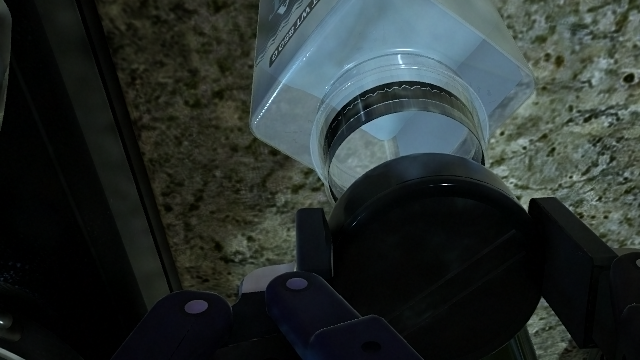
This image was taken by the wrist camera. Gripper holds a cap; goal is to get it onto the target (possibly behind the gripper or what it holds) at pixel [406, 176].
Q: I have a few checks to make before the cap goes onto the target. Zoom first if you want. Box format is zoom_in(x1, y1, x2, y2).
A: zoom_in(230, 40, 550, 360)
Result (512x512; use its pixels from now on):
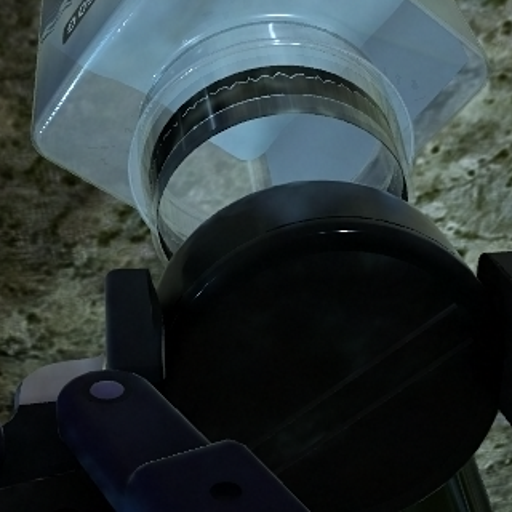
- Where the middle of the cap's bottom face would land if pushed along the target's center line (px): [288, 241]
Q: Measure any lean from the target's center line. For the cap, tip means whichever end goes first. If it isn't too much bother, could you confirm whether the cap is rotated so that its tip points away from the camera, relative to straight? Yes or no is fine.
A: Yes
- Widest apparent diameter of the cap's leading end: 324 px
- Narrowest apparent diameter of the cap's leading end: 279 px
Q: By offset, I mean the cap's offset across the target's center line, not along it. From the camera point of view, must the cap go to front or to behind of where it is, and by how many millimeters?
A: To front, 6.0 mm
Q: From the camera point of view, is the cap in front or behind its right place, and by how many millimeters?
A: Behind, 6.0 mm
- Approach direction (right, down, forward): [-0.04, -0.64, 0.77]
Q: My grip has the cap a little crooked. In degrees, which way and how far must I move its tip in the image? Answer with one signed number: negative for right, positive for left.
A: -4°
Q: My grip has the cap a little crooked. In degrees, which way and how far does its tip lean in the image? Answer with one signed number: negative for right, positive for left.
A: 4°
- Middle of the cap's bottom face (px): [308, 328]
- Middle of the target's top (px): [282, 218]
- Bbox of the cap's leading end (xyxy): [147, 177, 467, 463]
